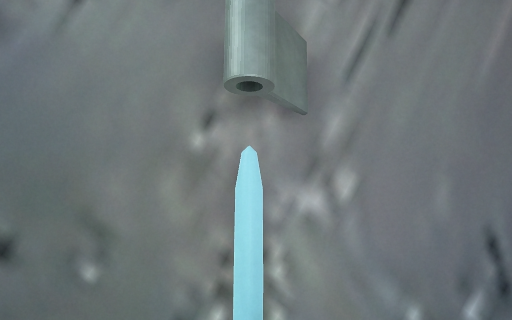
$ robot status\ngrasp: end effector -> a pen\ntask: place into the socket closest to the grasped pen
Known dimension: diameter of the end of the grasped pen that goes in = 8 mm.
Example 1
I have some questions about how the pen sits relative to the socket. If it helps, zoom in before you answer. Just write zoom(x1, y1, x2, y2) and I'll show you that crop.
zoom(130, 40, 340, 250)
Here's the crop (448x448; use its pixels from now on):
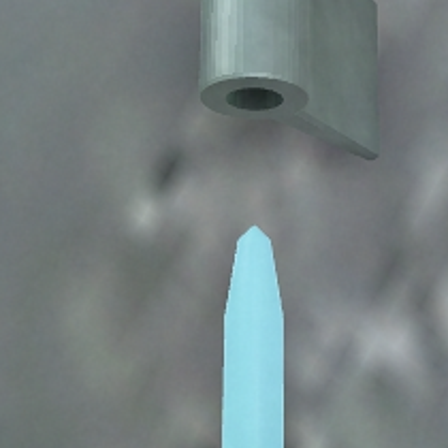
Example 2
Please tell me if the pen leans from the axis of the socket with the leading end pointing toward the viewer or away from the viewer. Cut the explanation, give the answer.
Toward
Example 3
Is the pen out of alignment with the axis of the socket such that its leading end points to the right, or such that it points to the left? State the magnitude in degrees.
0°
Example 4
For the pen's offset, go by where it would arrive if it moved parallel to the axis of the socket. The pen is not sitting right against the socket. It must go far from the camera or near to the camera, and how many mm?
Far from the camera, by 3.6 mm.
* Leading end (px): [254, 224]
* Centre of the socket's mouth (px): [254, 99]
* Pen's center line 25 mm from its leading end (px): [253, 405]
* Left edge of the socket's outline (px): [225, 99]
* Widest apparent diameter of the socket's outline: 58 px
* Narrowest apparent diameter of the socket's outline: 22 px
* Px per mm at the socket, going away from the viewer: 2.6
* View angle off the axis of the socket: 68°
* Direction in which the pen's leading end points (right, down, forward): [0.01, -1.00, 0.07]
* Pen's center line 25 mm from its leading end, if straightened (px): [251, 407]
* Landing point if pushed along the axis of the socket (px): [256, 89]
